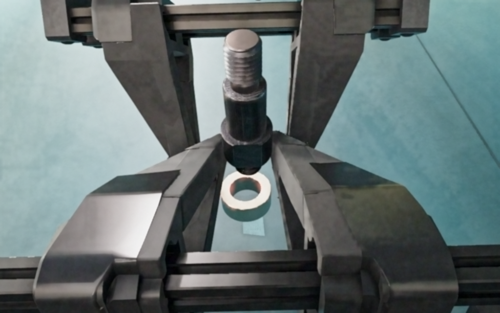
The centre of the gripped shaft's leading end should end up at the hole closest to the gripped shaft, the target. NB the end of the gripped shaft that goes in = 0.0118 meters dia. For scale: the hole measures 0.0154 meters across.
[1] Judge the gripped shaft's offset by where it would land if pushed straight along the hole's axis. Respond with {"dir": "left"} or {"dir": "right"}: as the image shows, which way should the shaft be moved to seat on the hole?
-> {"dir": "left"}
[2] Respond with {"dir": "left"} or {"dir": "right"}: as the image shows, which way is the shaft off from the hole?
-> {"dir": "right"}
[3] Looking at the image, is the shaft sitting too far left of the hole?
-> No
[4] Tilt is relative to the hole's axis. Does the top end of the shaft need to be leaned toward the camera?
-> No
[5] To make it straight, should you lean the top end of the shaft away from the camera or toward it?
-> away
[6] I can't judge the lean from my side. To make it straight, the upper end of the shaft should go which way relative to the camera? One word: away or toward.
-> away
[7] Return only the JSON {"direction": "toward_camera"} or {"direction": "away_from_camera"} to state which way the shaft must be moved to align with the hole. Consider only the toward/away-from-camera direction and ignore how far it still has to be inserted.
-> {"direction": "away_from_camera"}
